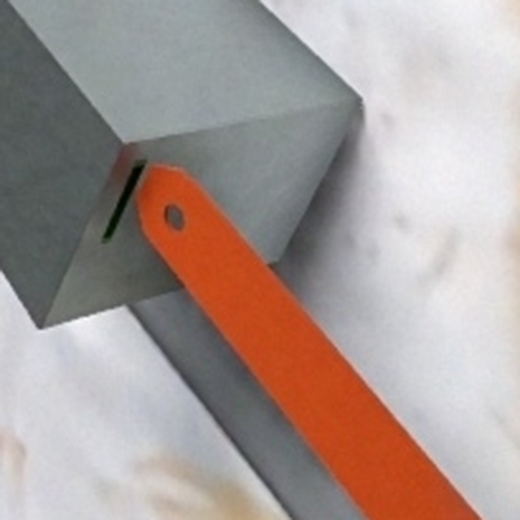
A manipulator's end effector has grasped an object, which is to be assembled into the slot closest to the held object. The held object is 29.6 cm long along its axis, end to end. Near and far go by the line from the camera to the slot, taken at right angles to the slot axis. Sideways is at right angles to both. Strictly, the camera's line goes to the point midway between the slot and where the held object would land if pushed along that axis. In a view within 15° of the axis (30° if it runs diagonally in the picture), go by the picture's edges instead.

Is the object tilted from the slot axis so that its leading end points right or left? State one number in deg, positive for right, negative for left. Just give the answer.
0

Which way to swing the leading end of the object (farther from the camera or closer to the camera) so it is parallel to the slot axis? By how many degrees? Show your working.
Leading end at x=145, y=180
30 mm back along its center line: x=288, y=356
If it were straight, that would be at x=283, y=351
The difference has a component of 8.0 px farther from the camera
At about 3.05 px/mm, that's 8.0 / 3.05 = 2.6 mm
Its tail end leans asin(2.6 / 30) = 5° that way, so its leading end points closer to the camera
Final answer: Farther, 5 degrees

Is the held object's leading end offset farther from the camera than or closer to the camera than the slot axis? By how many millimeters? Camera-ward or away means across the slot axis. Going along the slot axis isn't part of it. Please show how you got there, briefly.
Leading end at x=145, y=180, slot at x=122, y=202
Gap along the axis ≈ 1.6 mm
Pushed straight in, it lands at x=139, y=172
Its miss has a component of 12.1 px closer to the camera
Scale that way ≈ 3.64 px/mm
Offset = 12.1 / 3.64 = 3.3 mm
Final answer: Closer, 3.3 mm

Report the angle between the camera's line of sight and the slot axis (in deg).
60 degrees
